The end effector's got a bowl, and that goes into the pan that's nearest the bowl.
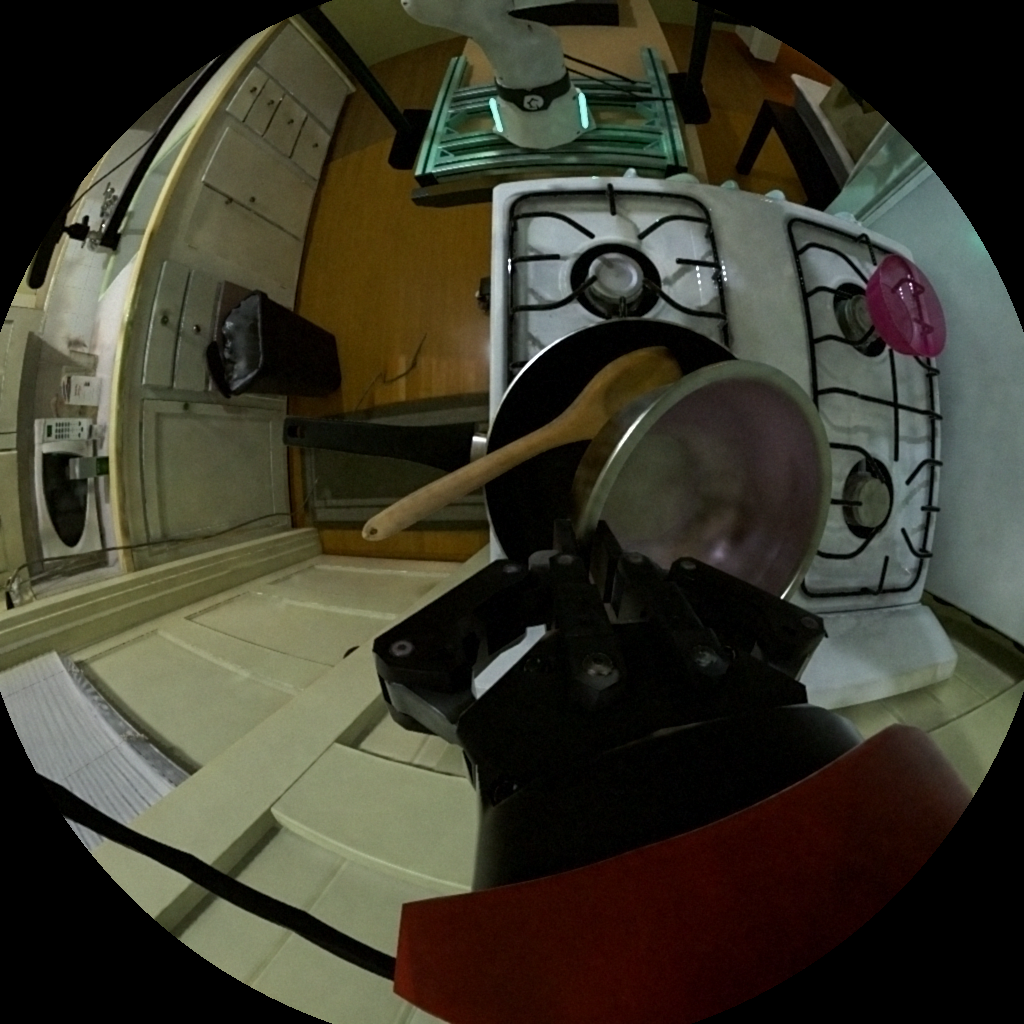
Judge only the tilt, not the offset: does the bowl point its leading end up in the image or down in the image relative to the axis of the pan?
up
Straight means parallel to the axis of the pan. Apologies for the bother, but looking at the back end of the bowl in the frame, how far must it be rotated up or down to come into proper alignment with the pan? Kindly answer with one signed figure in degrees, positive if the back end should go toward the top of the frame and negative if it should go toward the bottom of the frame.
+12°
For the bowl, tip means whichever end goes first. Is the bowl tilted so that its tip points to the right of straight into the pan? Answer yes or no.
no
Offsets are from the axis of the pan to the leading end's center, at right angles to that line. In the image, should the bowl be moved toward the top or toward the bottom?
Top
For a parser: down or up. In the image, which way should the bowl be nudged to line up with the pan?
up
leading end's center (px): (650, 489)
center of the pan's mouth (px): (646, 480)
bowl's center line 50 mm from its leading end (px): (692, 514)
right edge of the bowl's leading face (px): (699, 484)
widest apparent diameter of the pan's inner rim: 310 px
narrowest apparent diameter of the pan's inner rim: 302 px
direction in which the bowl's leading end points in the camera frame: [-0.18, -0.35, 0.92]
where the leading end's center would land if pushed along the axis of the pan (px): (643, 485)
